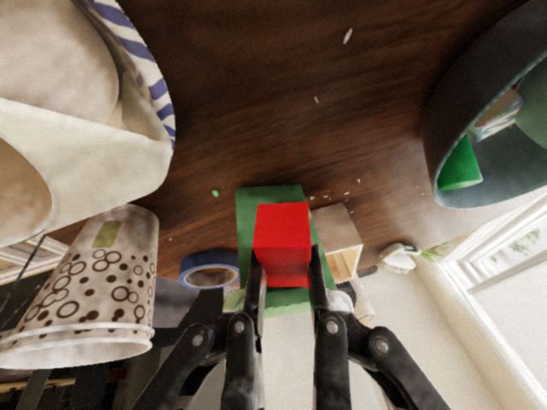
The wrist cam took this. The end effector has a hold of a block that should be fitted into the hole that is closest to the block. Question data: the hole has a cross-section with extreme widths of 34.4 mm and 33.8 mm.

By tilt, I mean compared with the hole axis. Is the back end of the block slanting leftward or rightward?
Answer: It slants leftward.
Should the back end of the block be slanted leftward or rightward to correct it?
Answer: It should be slanted rightward.
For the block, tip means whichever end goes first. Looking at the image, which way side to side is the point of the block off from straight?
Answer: Right
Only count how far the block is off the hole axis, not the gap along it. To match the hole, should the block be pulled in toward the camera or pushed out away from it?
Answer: Pushed out
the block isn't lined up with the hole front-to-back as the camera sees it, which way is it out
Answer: forward, toward the camera
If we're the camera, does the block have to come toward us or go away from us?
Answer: away from us
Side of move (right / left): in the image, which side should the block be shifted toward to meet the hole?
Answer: Left
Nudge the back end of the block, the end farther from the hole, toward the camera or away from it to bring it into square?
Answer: Away from it
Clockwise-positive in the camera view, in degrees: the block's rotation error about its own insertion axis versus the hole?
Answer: 11.7°
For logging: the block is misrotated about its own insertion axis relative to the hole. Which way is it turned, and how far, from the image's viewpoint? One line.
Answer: clockwise 11.7 degrees
